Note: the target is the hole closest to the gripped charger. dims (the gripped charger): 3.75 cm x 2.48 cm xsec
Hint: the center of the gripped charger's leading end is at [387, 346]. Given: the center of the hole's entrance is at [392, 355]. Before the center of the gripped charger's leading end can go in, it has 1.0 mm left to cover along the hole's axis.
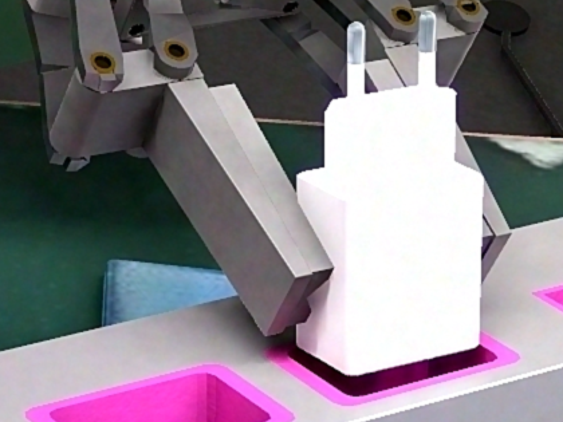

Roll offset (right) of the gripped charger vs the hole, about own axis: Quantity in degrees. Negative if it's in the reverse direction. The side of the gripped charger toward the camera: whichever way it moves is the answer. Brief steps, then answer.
Across its leading end, its midline runs from [319, 362] to [453, 331]
Matched to the hole, that would run from [320, 362] to [452, 331]
So it's rolled about 1° left
Answer: -1
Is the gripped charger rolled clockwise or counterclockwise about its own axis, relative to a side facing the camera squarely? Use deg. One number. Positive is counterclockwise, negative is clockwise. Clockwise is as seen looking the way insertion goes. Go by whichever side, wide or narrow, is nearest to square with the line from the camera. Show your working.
Across its leading end, its midline runs from [319, 362] to [453, 331]
Square to the camera, that would run from [307, 345] to [467, 347]
So it's rolled about 34° counterclockwise
Answer: 34
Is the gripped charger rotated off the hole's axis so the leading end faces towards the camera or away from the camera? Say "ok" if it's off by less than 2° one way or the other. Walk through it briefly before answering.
If it were straight, the gripped charger would be seen about 65° from end-on
It's seen about 69° from end-on
Its tail end leans 69 - 65 = 4° away from the camera, so its leading end points towards the camera
Answer: Towards
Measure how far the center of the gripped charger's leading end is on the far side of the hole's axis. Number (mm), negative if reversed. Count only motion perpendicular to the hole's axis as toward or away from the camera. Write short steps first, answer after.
Leading end at [387, 346], hole at [392, 355]
Gap along the axis ≈ 1.0 mm
Pushed straight in, it lands at [387, 350]
Its miss has a component of 4.4 px away from the camera
Scale that way ≈ 1.79 px/mm
Offset = 4.4 / 1.79 = 2.5 mm
Answer: 2.5
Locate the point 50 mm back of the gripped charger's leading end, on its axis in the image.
[390, 143]
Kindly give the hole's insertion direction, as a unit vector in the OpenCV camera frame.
[-0.04, 0.91, 0.41]
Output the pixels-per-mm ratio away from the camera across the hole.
1.8
